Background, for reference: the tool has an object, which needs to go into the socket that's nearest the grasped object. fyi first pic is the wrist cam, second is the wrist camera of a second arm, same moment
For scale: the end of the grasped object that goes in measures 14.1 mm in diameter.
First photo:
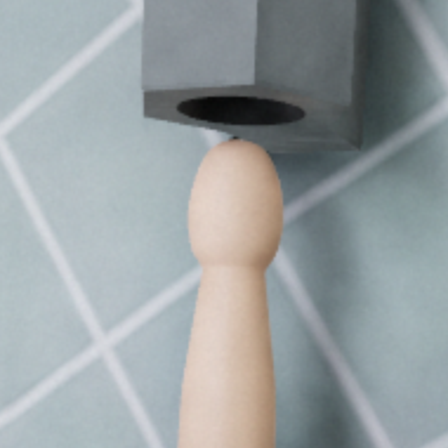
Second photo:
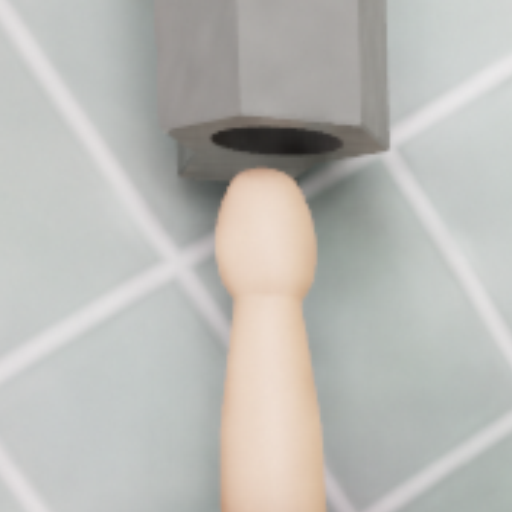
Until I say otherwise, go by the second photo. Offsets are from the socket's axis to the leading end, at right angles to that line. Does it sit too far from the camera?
Yes.
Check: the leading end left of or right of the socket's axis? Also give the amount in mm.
Left, 2.0 mm
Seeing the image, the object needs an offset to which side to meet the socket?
The right
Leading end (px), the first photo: (238, 141)
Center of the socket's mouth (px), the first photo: (241, 111)
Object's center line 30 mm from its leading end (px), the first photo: (230, 350)
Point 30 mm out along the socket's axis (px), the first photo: (232, 326)
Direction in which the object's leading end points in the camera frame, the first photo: [0.04, -0.99, -0.14]
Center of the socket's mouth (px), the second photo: (277, 141)
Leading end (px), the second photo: (263, 169)
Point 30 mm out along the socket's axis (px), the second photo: (284, 359)
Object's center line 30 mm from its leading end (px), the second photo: (270, 385)
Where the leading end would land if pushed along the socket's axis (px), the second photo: (263, 144)
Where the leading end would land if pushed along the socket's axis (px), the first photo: (239, 116)
